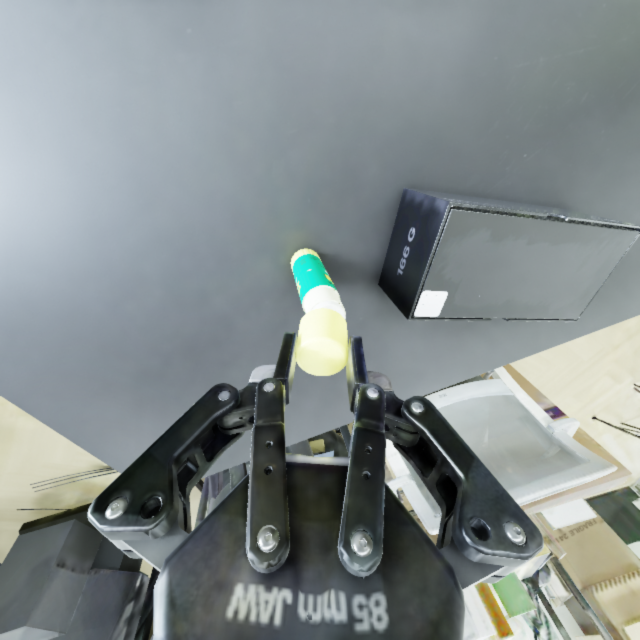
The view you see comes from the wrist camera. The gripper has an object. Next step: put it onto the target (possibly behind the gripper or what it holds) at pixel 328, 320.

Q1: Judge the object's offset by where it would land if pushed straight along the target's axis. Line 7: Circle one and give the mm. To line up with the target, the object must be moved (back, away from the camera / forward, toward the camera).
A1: Back, away from the camera, 4 mm
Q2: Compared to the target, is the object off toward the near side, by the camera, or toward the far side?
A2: Toward the near side, 4 mm.
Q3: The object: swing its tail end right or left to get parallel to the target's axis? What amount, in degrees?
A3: 14° right
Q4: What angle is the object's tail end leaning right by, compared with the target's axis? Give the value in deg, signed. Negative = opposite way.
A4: -14
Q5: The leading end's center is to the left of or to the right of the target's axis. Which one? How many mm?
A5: 5 mm left
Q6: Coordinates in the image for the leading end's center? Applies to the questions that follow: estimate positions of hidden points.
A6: [323, 327]
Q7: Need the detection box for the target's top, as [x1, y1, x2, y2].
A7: [310, 304, 346, 335]
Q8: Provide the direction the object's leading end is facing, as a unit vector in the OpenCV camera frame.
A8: [0.04, -0.60, 0.80]
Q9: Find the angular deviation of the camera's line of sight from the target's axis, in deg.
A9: 35
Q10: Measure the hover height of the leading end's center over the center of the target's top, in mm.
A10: 11
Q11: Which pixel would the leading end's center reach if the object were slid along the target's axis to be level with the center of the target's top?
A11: [320, 318]
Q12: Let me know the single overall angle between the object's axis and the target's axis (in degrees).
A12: 14
